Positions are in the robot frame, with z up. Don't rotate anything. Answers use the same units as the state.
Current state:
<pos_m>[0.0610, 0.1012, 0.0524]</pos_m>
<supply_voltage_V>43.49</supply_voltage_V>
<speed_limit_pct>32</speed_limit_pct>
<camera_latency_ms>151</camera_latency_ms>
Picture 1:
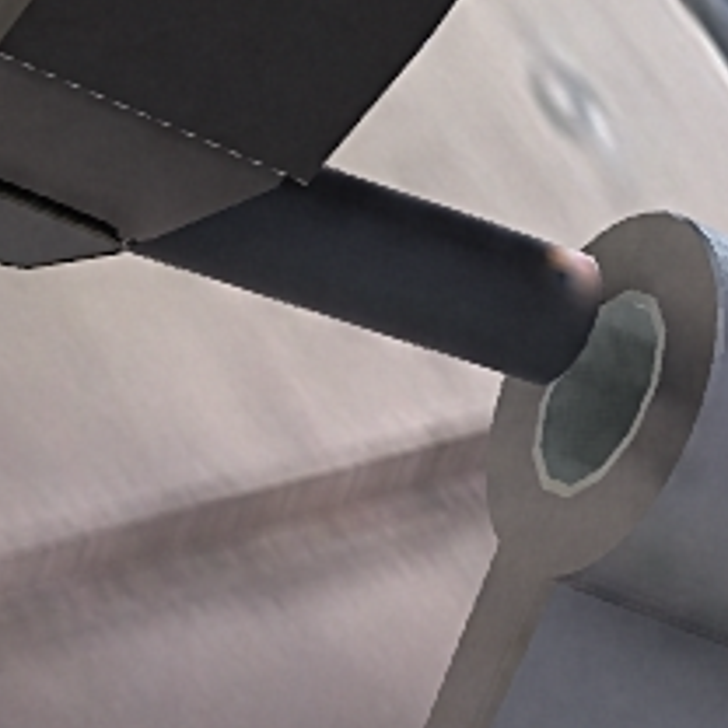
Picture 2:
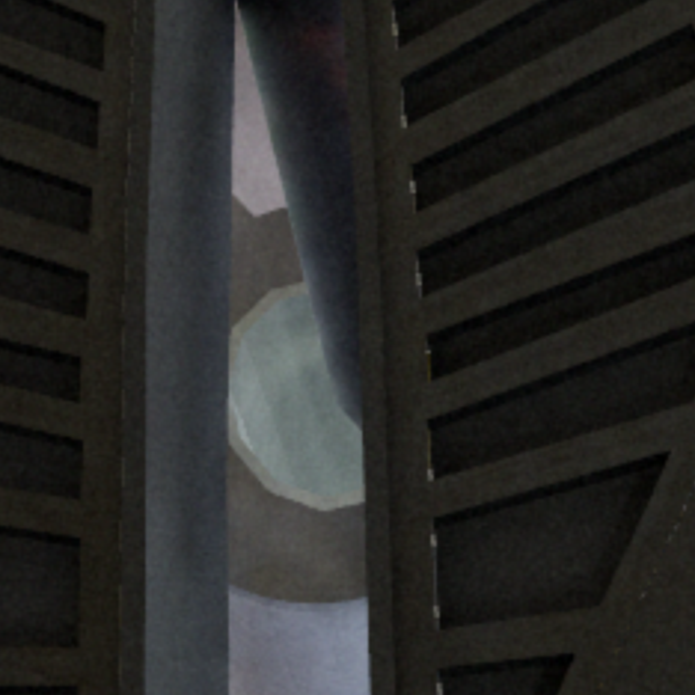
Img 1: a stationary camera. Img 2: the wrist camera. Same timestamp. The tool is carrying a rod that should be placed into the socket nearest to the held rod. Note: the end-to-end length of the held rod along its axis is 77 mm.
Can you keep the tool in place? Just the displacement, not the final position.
[0.0000, 0.0000, 0.0000]
